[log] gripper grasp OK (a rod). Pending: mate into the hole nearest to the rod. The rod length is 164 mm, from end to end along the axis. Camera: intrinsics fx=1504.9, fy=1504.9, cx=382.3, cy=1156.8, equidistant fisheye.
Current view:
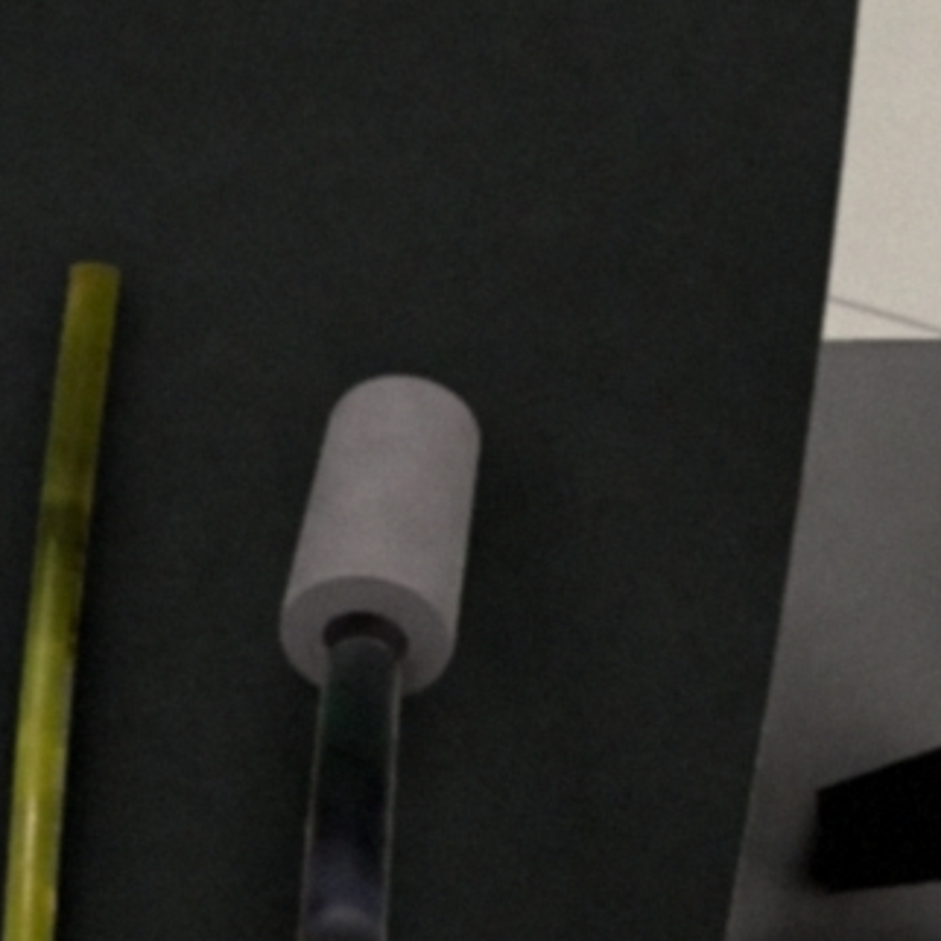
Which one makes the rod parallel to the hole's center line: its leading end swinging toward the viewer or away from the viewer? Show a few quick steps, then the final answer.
Leading end at (363, 653)
30 mm back along its center line: (345, 888)
If it were straight, that would be at (323, 875)
The difference has a component of 10.5 px away from the viewer
At about 6.54 px/mm, that's 10.5 / 6.54 = 1.6 mm
Its back end leans asin(1.6 / 30) = 3° that way, so its leading end points toward the viewer
Answer: Away

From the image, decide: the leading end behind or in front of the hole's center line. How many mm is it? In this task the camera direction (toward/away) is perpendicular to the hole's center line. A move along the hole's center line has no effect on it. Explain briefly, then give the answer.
Leading end at (363, 653), hole at (365, 640)
Gap along the axis ≈ 1.6 mm
Pushed straight in, it lands at (365, 643)
Its miss has a component of 3.5 px away from the viewer
Scale that way ≈ 6.83 px/mm
Offset = 3.5 / 6.83 = 0.5 mm
Answer: 0.5 mm behind

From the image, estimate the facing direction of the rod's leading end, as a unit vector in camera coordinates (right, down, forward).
[0.05, -0.91, 0.40]

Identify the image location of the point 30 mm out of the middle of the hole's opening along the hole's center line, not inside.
(325, 858)

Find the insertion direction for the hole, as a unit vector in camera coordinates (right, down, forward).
[0.11, -0.88, 0.46]

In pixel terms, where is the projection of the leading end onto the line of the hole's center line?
(363, 650)
